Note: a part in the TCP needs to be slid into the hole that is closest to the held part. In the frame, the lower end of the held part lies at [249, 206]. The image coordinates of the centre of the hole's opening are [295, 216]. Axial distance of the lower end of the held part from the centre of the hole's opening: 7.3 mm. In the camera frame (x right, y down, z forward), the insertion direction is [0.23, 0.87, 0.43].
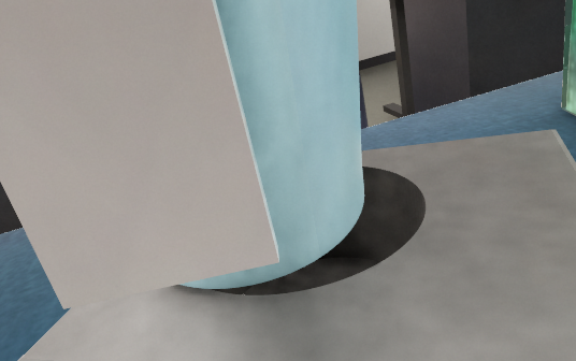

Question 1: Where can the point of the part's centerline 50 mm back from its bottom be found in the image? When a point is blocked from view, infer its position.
[196, 31]
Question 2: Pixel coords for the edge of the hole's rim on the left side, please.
[176, 248]
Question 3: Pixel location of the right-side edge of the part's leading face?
[359, 176]
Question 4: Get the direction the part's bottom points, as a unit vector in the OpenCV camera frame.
[0.21, 0.80, 0.57]
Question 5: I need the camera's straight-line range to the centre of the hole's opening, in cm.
13.7 cm
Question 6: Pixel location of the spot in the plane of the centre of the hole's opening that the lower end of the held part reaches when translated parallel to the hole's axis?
[255, 227]
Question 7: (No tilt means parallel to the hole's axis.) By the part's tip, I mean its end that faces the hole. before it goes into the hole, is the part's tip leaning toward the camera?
no
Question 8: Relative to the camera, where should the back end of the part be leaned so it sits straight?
Away from the camera
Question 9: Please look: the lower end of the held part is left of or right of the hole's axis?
left
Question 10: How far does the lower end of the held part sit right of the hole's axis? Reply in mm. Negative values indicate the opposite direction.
-12
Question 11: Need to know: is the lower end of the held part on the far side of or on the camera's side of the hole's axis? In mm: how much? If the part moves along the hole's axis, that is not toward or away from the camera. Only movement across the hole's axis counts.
0 mm
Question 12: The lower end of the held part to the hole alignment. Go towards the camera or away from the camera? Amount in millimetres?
0 mm
